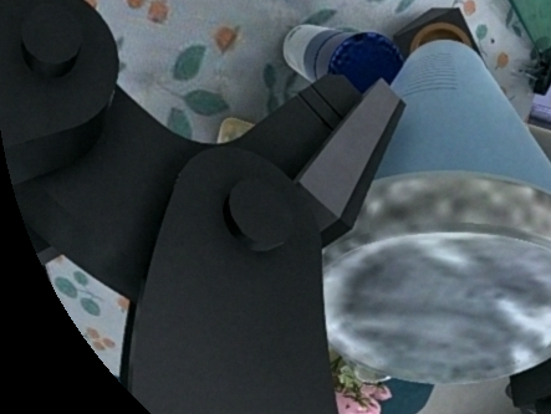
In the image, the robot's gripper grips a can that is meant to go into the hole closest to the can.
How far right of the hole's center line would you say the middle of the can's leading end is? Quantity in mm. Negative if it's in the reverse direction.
+0.4
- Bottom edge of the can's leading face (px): [445, 125]
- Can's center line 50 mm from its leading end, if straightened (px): [446, 107]
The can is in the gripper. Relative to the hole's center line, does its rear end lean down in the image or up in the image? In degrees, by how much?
Down, 4 degrees
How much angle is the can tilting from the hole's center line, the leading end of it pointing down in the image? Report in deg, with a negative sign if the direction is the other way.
-4
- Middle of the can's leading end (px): [444, 84]
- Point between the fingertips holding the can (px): [460, 220]
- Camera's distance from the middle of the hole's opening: 33.8 cm
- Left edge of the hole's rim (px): [415, 54]
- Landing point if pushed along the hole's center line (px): [441, 55]
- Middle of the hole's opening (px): [441, 54]
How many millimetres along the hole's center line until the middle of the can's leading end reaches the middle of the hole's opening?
Can't tell exactly from nearly end-on: probably 131 to 166 mm. A look from the side would help.
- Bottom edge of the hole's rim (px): [441, 79]
